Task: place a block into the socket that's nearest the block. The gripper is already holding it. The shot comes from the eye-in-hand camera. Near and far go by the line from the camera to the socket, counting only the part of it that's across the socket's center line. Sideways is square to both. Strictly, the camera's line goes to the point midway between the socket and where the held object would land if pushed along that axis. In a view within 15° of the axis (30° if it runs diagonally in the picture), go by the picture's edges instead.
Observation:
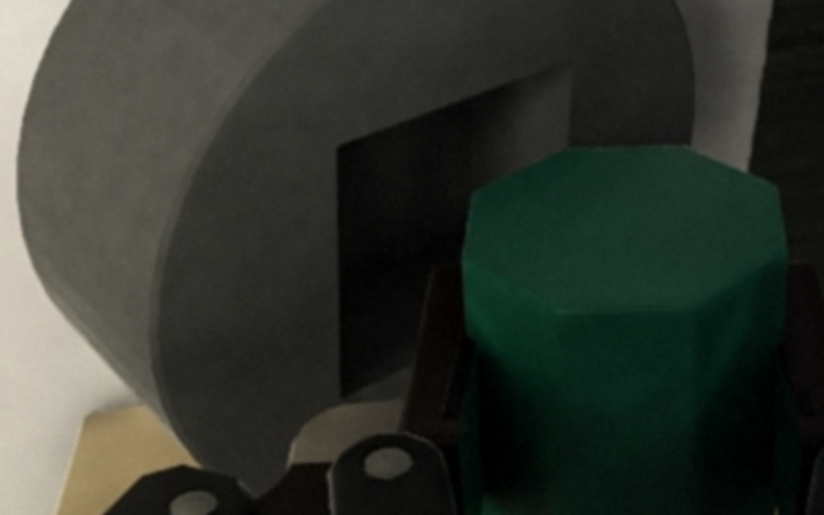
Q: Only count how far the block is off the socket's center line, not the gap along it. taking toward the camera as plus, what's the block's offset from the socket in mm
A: +4 mm

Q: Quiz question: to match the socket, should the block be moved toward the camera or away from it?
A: Away from it

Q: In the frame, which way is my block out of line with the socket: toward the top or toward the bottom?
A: bottom

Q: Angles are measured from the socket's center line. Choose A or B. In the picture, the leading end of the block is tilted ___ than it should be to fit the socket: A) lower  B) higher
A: A
